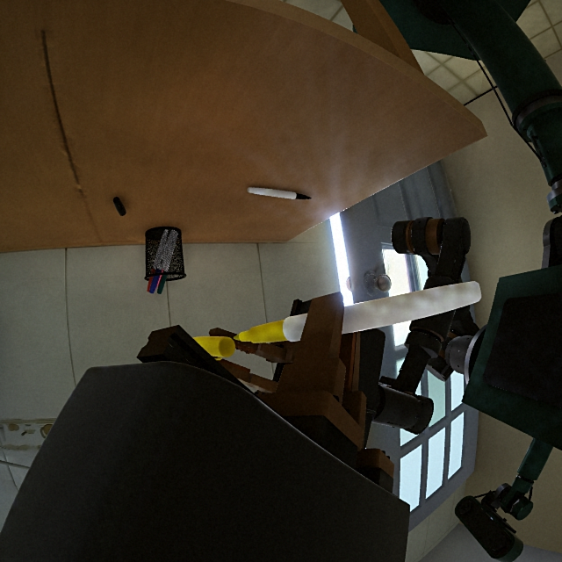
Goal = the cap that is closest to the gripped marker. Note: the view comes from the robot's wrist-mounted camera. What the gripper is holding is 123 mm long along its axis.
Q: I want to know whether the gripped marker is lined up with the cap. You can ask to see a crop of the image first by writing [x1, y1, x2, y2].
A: [170, 270, 300, 400]
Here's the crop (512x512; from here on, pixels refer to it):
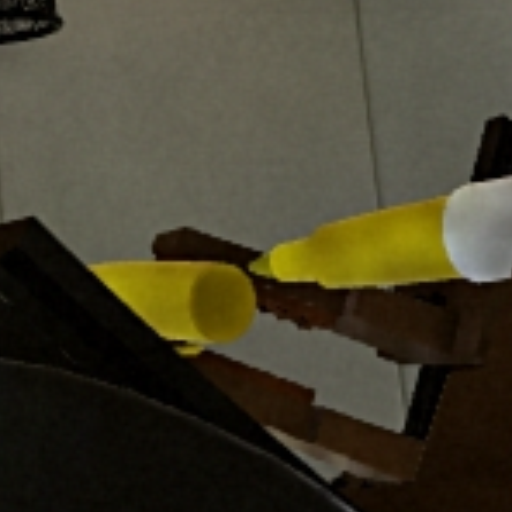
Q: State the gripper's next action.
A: Swing the gripped marker's tail end 7 degrees down in the image and 12 degrees closer to the camera, pivoting on its leading end. Move the gripped marker 5.5 mm down in the image and 11.5 mm farther from the camera. Then guide it straight in.
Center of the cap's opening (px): (223, 303)
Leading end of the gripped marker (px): (250, 267)
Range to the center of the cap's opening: 18.8 cm
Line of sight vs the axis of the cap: 33 degrees
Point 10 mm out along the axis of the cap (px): (258, 305)
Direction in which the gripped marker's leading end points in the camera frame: [-0.83, 0.23, 0.52]
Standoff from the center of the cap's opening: 24.4 mm
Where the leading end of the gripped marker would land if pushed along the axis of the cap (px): (163, 266)
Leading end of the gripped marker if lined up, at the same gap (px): (314, 308)
